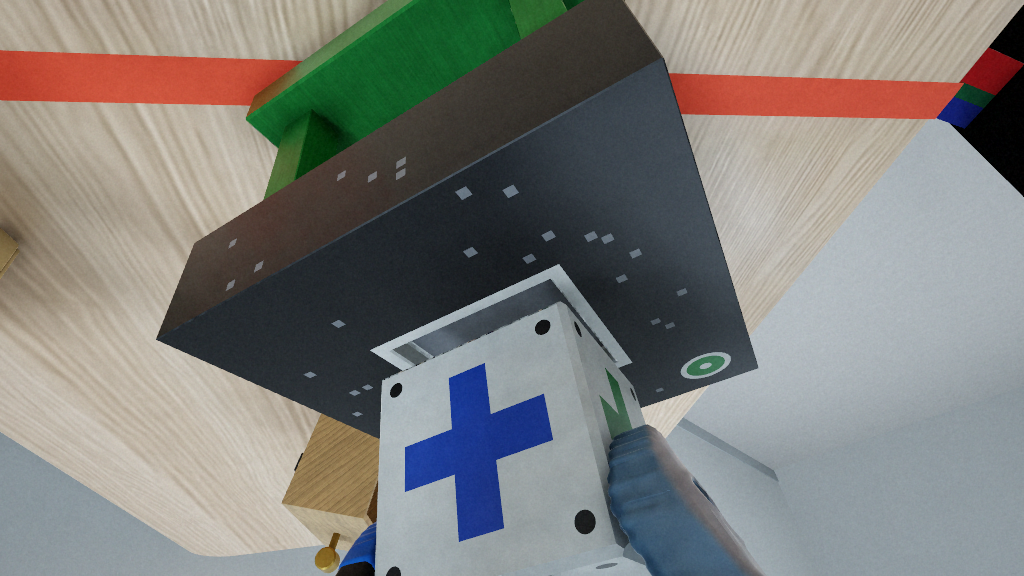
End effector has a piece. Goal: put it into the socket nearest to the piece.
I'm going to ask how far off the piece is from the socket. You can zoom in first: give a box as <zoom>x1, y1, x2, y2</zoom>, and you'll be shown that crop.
<zoom>130, 6, 700, 576</zoom>
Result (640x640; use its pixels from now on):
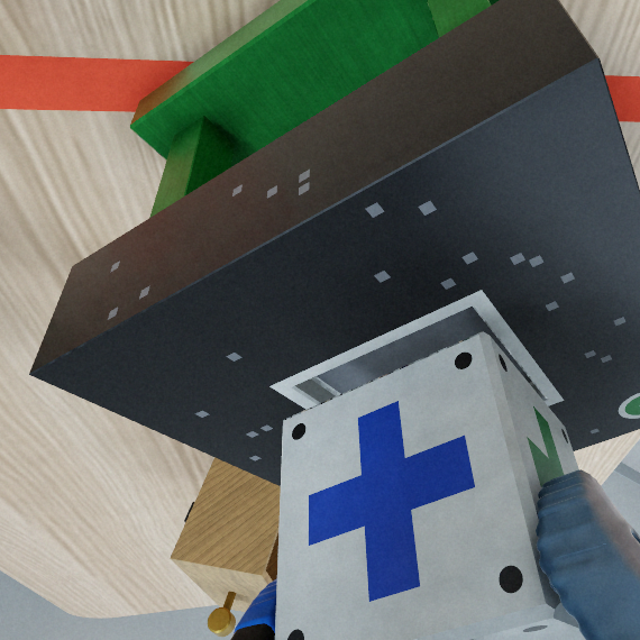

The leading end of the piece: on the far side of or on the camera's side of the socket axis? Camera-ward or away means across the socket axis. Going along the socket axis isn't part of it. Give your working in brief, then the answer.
Leading end at (433, 420), socket at (428, 393)
Gap along the axis ≈ 16.7 mm
Pushed straight in, it lands at (424, 360)
Its miss has a component of 33.4 px towards the camera
Scale that way ≈ 2.16 px/mm
Offset = 33.4 / 2.16 = 15.5 mm
=> camera's side

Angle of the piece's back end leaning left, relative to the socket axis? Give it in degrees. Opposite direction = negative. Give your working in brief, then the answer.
Leading end at (433, 420)
30 mm back along its center line: (455, 558)
If it were straight, that would be at (453, 558)
The difference has a component of 1.4 px right
At about 5.22 px/mm, that's 1.4 / 5.22 = 0.3 mm
Its back end leans asin(0.3 / 30) = 1° that way, so its leading end points left
=> -1

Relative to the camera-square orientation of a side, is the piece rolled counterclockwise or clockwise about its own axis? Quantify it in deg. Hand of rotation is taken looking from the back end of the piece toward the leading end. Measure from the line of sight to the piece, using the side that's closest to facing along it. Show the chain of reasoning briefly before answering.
Across its leading end, its midline runs from (345, 455) to (530, 381)
Square to the camera, that would run from (327, 438) to (537, 403)
So it's rolled about 24° counterclockwise
=> 24° counterclockwise

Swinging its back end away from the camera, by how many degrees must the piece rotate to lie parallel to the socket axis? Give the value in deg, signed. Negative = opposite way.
0

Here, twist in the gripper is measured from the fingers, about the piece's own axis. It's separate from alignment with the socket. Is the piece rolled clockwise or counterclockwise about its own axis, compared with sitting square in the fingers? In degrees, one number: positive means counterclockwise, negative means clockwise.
-1

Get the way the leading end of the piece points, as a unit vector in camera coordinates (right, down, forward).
[-0.14, -0.76, 0.64]

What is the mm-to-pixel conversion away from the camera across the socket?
2.0
